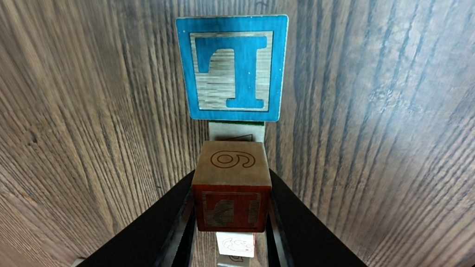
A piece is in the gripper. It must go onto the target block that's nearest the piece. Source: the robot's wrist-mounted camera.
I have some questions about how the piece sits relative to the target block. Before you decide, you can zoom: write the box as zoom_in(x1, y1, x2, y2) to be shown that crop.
zoom_in(170, 100, 320, 250)
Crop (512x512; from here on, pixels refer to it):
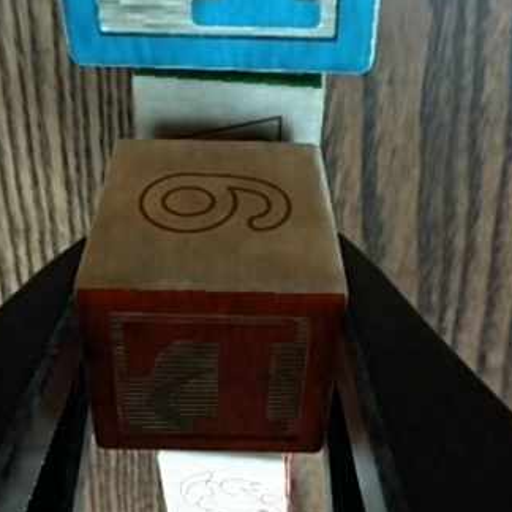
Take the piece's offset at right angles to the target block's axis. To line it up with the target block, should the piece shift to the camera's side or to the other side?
the camera's side
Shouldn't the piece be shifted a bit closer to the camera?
Yes
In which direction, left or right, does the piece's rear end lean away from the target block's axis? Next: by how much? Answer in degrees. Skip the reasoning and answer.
right, 7°
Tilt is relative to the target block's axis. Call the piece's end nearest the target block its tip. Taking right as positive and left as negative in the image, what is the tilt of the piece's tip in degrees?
-7°
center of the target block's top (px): [224, 163]
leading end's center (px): [216, 216]
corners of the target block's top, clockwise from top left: [128, 73], [325, 87], [310, 242], [139, 226]
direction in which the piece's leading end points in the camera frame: [0.01, -0.51, 0.86]
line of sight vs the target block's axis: 35°
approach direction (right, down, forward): [0.12, -0.49, 0.86]
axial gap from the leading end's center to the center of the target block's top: 7.0 mm
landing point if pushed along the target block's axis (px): [222, 190]
